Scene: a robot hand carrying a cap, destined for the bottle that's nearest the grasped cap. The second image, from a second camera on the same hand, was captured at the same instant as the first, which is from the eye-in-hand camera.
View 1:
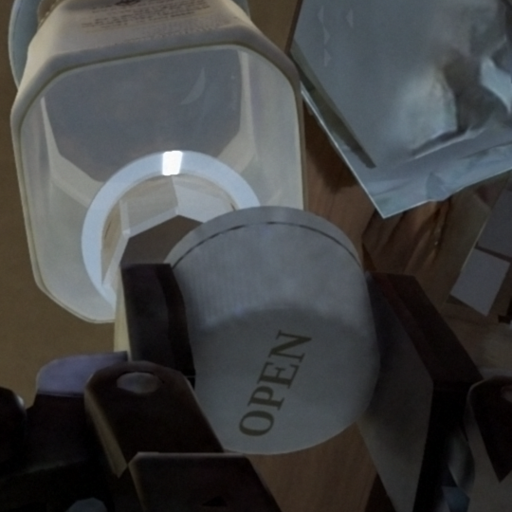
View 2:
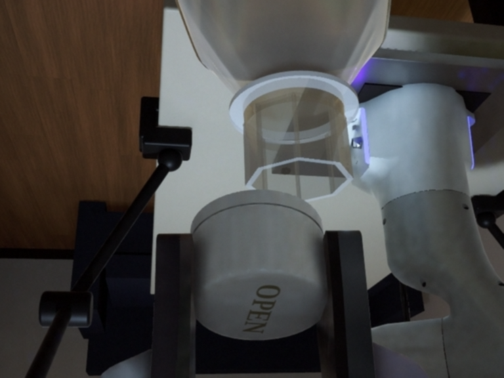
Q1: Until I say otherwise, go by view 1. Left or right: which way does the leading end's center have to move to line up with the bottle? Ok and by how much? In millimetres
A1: Left, 11.0 mm
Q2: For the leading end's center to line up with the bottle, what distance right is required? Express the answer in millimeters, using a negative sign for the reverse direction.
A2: -11.0
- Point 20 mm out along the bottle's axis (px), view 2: (304, 262)
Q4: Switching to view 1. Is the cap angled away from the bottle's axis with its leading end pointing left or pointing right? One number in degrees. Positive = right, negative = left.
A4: 5
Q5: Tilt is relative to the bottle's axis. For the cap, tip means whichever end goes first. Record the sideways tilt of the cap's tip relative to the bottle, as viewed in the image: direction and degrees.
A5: Right, 5°
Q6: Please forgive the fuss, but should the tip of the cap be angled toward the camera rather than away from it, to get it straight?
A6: No
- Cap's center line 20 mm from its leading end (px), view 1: (273, 379)
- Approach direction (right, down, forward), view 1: [0.05, -0.39, 0.92]
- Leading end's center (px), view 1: (257, 288)
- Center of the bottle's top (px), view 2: (298, 182)
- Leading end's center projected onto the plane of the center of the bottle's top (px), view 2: (254, 189)
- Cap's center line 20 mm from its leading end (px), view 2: (260, 306)
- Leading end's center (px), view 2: (256, 232)
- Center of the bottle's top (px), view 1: (181, 281)
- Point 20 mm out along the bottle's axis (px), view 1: (192, 331)
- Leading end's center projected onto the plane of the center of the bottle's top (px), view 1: (248, 263)
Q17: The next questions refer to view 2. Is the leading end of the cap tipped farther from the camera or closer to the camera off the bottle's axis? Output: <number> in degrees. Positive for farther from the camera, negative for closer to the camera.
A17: 17
